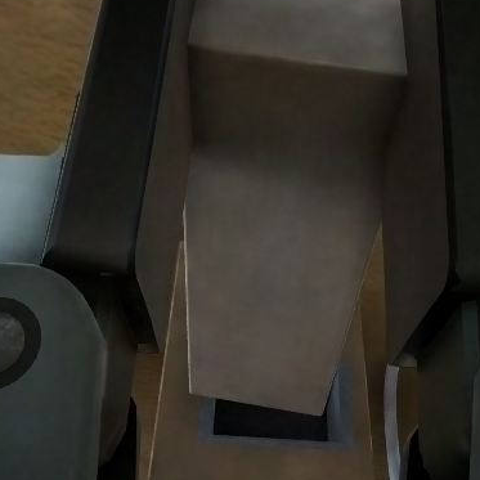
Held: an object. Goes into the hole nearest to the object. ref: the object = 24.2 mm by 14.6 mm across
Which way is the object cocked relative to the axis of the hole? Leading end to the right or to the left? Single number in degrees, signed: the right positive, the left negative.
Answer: 0

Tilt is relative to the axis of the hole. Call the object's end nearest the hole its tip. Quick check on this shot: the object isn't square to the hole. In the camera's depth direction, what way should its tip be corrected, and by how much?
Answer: Toward the camera, 2°

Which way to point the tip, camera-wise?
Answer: Toward the camera.

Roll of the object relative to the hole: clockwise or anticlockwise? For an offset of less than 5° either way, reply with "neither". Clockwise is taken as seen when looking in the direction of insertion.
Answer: clockwise

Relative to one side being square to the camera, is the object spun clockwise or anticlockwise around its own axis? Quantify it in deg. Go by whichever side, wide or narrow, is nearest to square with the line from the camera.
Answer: 2° clockwise

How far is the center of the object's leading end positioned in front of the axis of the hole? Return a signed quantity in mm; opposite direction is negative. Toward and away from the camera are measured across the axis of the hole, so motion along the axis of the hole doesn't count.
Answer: +2.1

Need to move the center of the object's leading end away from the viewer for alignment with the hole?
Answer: yes

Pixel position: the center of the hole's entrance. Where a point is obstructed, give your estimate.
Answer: (276, 401)

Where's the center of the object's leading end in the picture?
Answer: (260, 369)

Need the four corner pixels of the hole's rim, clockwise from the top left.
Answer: (216, 362), (337, 370), (341, 442), (210, 434)

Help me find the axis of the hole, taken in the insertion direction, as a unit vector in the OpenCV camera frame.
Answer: [-0.04, 0.67, 0.74]

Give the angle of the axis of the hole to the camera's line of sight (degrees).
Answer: 28

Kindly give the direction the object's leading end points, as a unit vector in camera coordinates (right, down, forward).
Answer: [-0.04, 0.64, 0.77]

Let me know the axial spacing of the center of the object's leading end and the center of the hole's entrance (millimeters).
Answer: 14.7

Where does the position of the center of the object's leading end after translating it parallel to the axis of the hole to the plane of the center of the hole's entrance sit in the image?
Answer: (256, 407)
